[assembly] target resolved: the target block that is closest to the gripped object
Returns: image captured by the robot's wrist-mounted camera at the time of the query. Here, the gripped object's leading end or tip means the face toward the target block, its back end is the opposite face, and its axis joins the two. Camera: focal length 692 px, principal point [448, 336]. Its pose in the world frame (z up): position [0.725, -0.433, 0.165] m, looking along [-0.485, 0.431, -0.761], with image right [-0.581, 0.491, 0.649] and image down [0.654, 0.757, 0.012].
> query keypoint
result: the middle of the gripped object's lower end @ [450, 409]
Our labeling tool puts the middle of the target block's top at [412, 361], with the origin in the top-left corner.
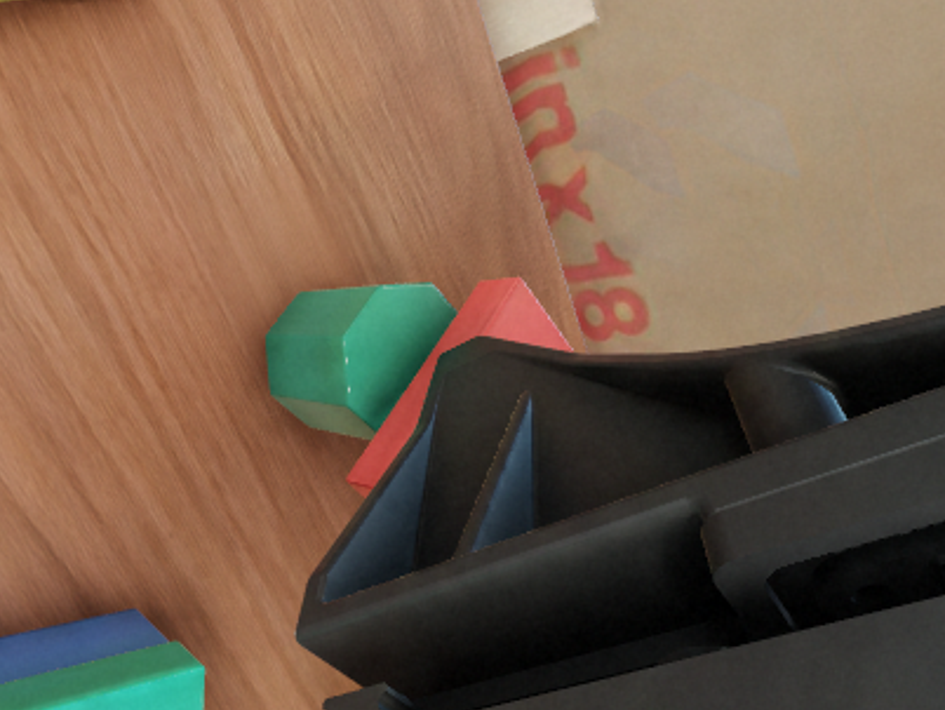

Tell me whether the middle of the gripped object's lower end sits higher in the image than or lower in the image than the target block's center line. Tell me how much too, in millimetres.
10 mm lower

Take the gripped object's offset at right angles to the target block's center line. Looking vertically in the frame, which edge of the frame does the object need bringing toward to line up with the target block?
The top edge

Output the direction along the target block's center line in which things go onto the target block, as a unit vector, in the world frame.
[0.00, 0.00, -1.00]

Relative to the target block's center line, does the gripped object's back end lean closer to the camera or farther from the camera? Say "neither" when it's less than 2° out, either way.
neither

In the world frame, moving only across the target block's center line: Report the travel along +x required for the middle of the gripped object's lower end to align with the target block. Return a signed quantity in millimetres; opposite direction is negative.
-1

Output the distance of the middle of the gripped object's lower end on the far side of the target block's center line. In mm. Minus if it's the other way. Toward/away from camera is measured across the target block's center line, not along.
+10

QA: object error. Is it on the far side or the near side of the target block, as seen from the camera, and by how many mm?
Far side, 10 mm

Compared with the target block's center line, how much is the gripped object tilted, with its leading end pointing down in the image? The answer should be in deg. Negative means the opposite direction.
+1

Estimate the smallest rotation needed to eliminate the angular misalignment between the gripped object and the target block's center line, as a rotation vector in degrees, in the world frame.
[0, 1, 0]

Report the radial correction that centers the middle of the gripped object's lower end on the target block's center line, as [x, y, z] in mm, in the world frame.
[-1.2, -14.1, 0.0]

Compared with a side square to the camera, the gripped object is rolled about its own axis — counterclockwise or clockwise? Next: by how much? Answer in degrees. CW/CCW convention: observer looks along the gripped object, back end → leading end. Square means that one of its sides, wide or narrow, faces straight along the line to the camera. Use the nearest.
33° clockwise

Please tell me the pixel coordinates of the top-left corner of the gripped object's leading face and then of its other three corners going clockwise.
[478, 279], [535, 353], [420, 548], [342, 479]

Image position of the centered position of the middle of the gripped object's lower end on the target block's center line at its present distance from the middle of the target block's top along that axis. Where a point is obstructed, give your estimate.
[424, 362]

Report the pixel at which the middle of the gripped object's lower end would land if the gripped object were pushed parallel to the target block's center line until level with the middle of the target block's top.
[438, 407]
